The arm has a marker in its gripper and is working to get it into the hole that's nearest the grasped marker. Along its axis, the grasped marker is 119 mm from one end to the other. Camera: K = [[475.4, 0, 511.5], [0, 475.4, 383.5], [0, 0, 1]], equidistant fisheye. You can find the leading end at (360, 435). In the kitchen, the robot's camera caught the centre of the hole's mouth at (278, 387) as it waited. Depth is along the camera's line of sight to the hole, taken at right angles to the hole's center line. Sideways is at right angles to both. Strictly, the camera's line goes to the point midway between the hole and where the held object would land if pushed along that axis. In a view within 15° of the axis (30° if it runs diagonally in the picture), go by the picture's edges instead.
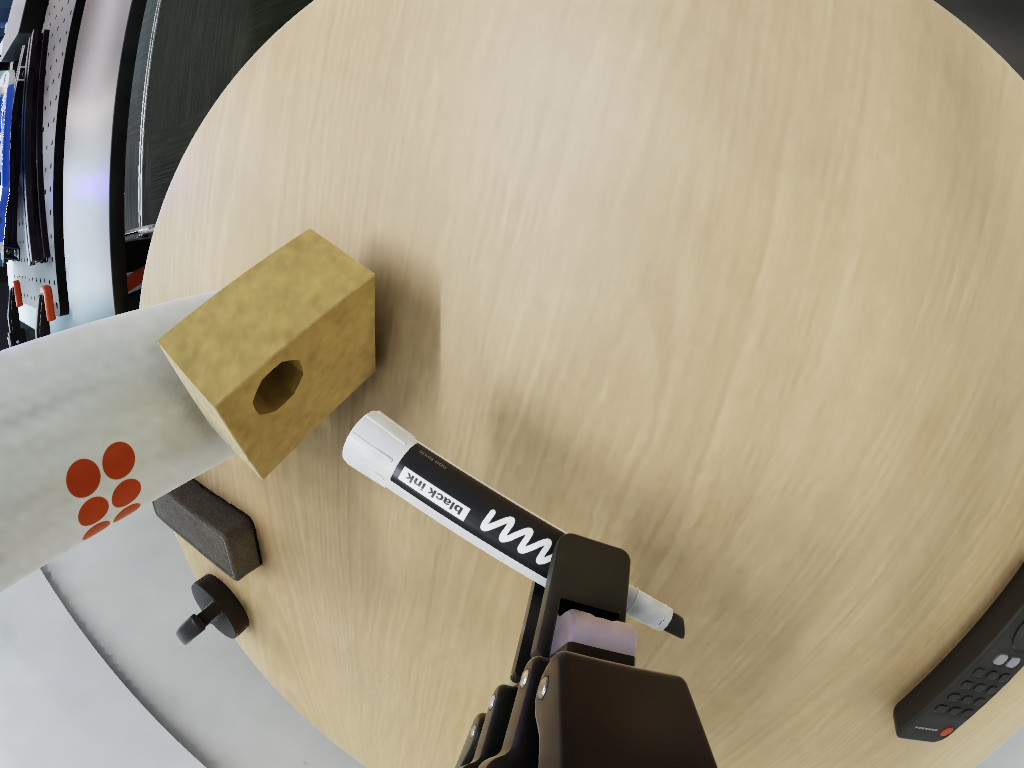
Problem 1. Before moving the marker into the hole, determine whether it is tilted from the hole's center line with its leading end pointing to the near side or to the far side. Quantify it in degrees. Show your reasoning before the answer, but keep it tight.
If it were straight, the marker would be seen about 71° from end-on
It's seen about 69° from end-on
Its rear end leans 71 - 69 = 2° to the near side, so its leading end points to the far side
=> 2° to the far side

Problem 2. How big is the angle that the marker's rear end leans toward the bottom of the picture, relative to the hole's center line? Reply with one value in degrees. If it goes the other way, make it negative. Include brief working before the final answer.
Leading end at (360, 435)
50 mm back along its center line: (494, 523)
If it were straight, that would be at (486, 534)
The difference has a component of 13.1 px toward the top of the picture
At about 3.31 px/mm, that's 13.1 / 3.31 = 4.0 mm
Its rear end leans asin(4.0 / 50) = 5° that way, so its leading end points toward the bottom of the picture
=> -5

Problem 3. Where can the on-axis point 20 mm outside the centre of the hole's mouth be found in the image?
(317, 422)

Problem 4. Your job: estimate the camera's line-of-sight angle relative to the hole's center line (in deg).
60

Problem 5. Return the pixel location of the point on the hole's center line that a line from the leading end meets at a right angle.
(350, 452)

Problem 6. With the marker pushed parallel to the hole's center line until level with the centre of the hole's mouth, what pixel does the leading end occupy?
(287, 371)
